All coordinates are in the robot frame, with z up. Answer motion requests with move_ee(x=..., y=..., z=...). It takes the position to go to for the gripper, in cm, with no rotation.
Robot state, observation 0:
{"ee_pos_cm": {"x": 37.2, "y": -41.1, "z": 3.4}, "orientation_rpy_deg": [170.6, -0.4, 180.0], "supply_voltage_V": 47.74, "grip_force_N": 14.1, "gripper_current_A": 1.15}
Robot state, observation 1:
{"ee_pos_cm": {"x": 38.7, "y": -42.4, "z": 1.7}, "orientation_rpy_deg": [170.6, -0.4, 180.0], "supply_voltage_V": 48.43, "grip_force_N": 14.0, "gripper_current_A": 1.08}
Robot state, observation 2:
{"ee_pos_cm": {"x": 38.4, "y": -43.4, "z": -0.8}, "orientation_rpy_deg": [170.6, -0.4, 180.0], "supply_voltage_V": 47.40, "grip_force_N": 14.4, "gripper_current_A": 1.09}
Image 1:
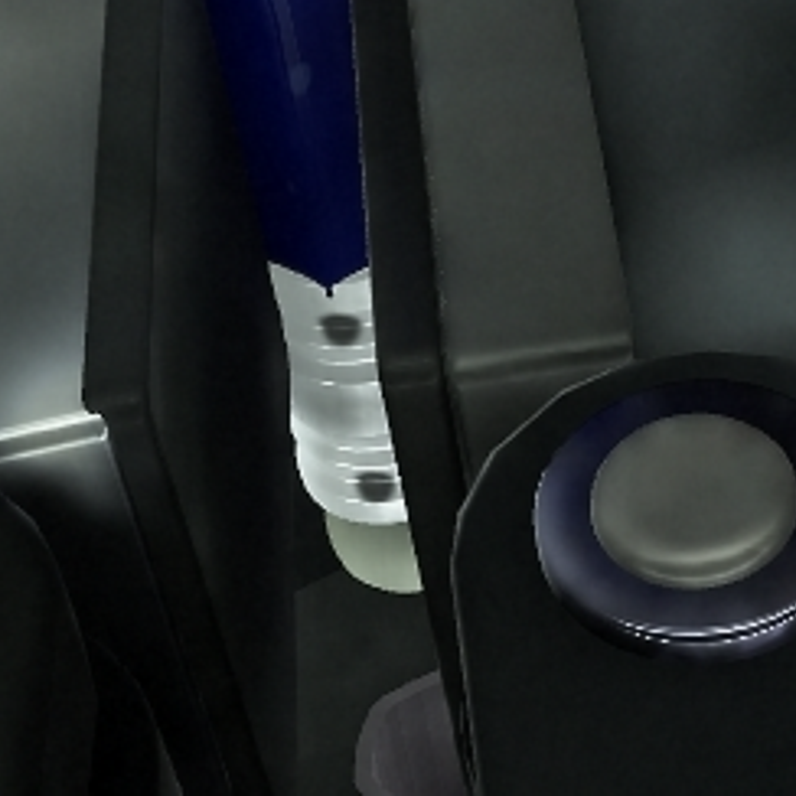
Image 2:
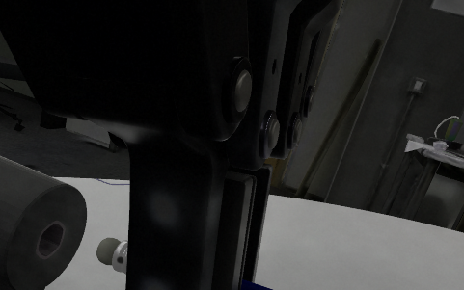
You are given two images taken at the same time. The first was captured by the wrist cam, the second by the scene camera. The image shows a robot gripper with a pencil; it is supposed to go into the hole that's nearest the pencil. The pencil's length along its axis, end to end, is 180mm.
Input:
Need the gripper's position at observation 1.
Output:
{"x": 38.7, "y": -42.4, "z": 1.7}

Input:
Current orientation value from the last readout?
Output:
[170.6, -0.4, 180.0]
